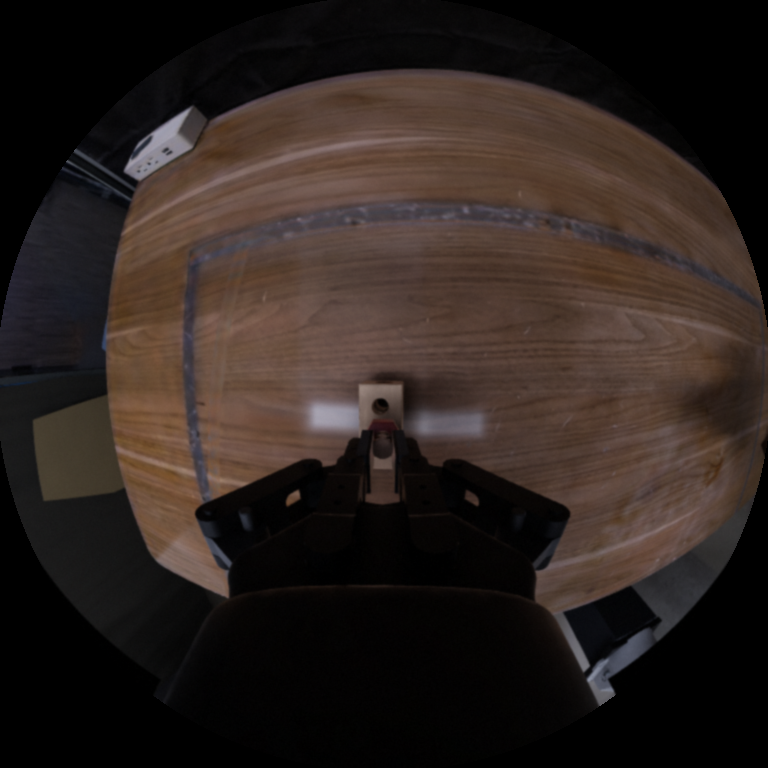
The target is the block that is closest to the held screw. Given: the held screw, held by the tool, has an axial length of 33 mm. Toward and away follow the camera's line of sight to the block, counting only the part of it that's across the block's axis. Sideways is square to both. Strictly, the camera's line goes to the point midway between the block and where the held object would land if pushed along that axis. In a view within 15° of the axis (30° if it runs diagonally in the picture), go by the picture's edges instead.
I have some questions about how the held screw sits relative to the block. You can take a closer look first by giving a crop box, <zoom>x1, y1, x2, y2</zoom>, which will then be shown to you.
<zoom>300, 300, 480, 480</zoom>
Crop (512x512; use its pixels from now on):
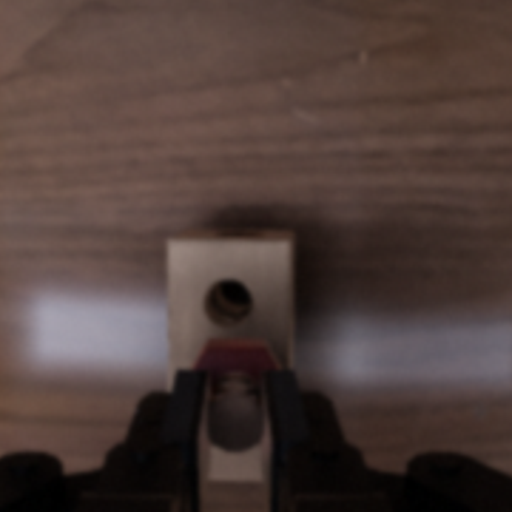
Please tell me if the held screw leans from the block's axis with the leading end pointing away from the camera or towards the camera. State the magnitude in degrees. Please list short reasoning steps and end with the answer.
If it were straight, the held screw would be seen about 17° from end-on
It's seen about 14° from end-on
Its back end leans 17 - 14 = 3° towards the camera, so its leading end points away from the camera
=> 3° away
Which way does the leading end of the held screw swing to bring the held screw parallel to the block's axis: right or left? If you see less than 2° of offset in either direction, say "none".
Right
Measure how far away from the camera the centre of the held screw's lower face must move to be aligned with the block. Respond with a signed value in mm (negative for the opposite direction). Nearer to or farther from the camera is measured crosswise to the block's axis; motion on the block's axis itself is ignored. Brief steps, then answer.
Leading end at [235, 384], block at [228, 365]
Gap along the axis ≈ 2.9 mm
Pushed straight on, it lands at [237, 381]
Its miss has a component of 11.8 px away from the camera
Scale that way ≈ 3.98 px/mm
Offset = 11.8 / 3.98 = 3.0 mm
=> -3.0
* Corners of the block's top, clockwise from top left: [165, 237], [291, 238], [288, 484], [170, 479]
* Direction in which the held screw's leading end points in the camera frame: [0.00, -0.06, 1.00]
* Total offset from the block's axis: 4.5 mm
